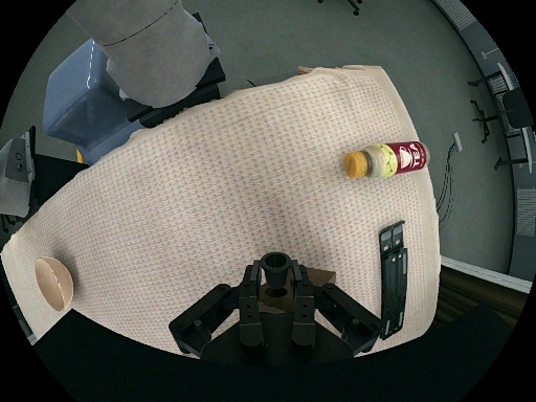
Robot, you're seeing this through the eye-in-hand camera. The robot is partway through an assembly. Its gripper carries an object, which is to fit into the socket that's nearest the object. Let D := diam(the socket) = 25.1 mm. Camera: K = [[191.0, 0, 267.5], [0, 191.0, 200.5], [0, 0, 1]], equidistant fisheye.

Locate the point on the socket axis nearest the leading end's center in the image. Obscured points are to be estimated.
[275, 280]

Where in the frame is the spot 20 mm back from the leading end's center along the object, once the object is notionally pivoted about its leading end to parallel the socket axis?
[276, 265]

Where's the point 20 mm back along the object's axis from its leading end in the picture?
[275, 268]

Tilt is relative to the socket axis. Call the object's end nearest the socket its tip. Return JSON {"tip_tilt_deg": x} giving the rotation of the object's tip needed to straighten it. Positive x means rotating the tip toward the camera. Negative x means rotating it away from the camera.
{"tip_tilt_deg": 20}

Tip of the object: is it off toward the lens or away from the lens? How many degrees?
Away from the lens, 20°

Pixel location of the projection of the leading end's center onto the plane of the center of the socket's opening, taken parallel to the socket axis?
[276, 294]

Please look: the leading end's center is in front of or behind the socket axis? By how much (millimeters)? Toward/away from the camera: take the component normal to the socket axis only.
Hard to tell from this view: somewhere between 10.0 mm in front and 1.0 mm behind. I'd look again from closer, or from another side.

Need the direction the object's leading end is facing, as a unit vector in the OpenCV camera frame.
[0.04, 0.93, 0.36]

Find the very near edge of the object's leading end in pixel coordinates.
[276, 289]

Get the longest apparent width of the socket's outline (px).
23 px

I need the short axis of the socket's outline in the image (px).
11 px

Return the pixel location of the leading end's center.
[276, 282]

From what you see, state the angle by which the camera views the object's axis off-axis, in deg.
44°

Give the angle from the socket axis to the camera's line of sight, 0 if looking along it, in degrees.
61°

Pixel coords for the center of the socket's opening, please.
[275, 291]
